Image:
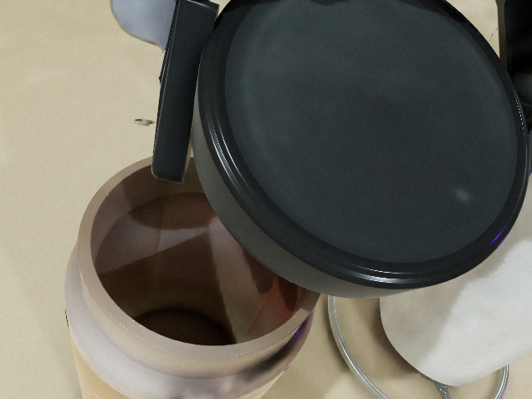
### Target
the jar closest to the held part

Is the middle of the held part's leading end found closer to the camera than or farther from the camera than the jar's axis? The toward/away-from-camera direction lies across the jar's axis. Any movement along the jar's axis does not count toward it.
Farther

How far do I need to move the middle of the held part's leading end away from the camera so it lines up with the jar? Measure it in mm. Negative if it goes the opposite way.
-16

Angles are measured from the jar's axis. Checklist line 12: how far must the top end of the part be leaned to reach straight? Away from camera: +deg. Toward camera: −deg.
21°

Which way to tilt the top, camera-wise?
Away from the camera.
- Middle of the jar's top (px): (213, 237)
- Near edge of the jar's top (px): (154, 347)
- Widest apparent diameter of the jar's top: 251 px
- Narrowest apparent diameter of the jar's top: 206 px
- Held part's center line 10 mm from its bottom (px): (367, 122)
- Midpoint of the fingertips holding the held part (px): (315, 229)
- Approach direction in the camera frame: [-0.31, 0.60, 0.74]
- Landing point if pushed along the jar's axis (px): (301, 226)
